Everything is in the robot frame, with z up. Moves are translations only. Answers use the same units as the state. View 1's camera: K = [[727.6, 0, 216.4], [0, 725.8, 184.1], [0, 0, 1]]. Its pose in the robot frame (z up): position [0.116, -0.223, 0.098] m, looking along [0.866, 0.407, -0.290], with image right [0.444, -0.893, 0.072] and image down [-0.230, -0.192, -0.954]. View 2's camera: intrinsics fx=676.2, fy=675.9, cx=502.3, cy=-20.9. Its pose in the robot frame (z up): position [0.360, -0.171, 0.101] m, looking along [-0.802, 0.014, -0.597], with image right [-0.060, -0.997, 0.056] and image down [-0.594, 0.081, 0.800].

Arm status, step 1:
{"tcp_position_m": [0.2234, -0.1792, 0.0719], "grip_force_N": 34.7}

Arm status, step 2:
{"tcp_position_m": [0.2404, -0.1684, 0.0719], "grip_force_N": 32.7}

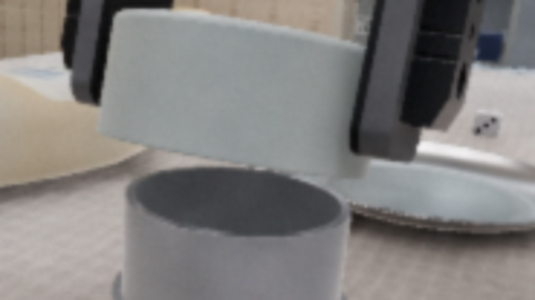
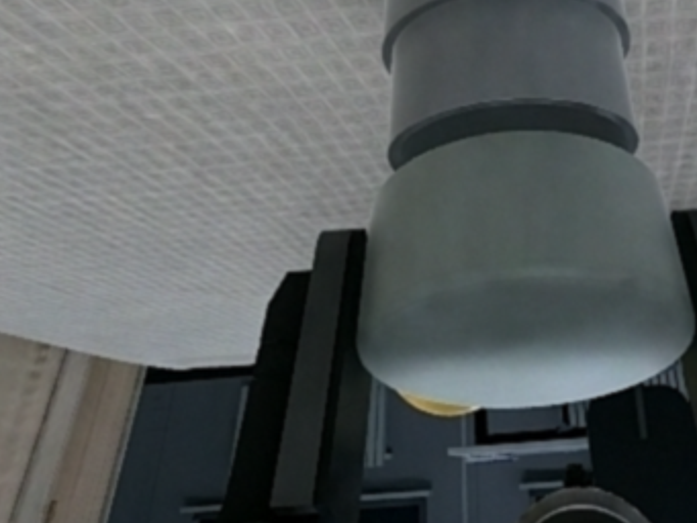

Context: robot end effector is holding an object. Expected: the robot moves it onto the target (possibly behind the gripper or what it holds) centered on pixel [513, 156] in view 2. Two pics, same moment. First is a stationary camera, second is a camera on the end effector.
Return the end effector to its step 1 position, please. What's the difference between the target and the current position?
[-0.0170, -0.0108, 0.0000]
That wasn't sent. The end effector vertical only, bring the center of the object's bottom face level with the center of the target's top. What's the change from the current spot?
[0.0000, 0.0000, -0.0097]
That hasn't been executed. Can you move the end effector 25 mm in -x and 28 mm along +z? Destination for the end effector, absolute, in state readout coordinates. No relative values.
[0.2154, -0.1684, 0.0999]
